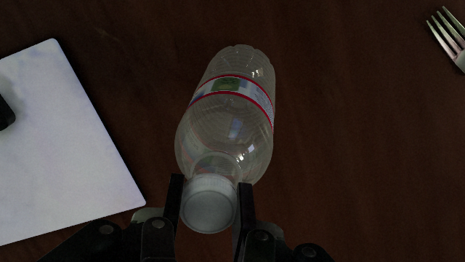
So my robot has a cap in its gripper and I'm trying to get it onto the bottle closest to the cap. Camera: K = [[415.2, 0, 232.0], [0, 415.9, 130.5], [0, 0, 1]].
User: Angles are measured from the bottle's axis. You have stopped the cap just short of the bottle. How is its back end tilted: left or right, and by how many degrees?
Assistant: Right, 7°
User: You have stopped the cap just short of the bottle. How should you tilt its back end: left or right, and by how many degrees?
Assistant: Left, 7°
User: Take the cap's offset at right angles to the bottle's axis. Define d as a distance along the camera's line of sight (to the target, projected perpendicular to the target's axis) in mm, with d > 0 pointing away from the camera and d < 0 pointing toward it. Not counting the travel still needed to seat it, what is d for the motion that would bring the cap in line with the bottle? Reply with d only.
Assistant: 4.1
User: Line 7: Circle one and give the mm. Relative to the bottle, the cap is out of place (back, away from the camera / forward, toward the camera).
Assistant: Forward, toward the camera, 4.1 mm
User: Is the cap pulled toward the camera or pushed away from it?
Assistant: pulled
